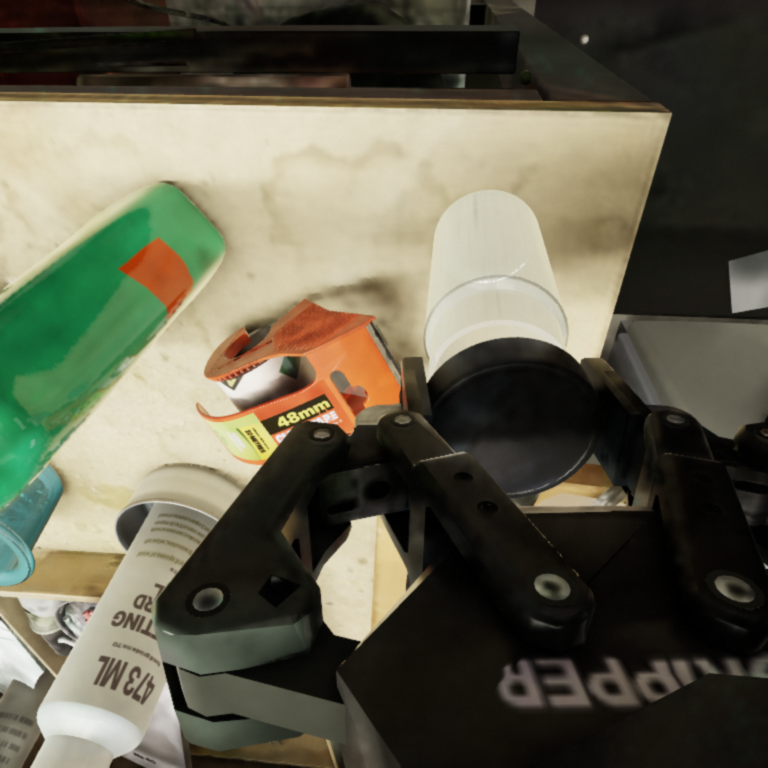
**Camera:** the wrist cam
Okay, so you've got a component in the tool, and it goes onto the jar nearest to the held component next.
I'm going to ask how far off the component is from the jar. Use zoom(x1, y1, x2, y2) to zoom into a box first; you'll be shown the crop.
zoom(340, 250, 640, 550)
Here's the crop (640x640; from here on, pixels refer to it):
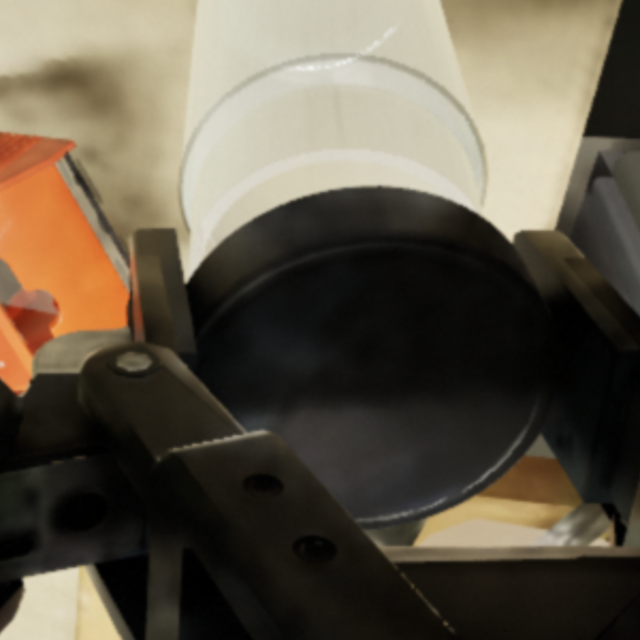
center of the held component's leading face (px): (349, 343)
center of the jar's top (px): (337, 277)
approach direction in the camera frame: [0.11, -0.61, 0.79]
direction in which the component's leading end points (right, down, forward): [0.01, -0.57, 0.82]
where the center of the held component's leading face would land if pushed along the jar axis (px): (348, 328)
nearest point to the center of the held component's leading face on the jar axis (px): (338, 291)

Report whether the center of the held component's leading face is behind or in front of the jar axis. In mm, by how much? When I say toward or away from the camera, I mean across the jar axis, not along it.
behind, 9 mm

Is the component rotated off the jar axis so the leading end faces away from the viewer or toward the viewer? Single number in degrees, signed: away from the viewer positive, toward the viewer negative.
2.0

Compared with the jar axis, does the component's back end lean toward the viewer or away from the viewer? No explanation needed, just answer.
toward
